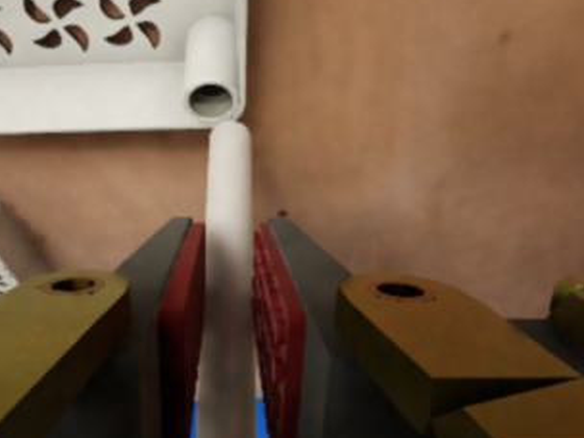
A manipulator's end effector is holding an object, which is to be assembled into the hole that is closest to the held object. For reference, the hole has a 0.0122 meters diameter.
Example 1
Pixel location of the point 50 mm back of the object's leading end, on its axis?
[228, 273]
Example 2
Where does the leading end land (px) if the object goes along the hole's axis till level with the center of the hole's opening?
[230, 128]
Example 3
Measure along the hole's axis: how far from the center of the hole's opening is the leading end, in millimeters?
3.7 mm
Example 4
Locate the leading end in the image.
[230, 138]
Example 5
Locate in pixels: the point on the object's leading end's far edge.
[229, 154]
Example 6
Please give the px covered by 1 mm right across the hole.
3.5
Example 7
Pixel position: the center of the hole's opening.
[211, 102]
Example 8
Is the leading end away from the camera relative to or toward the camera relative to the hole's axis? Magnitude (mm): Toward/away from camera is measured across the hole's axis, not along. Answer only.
Away, 9.7 mm
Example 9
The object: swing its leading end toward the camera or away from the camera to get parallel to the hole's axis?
Toward
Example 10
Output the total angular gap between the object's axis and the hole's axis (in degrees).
9°
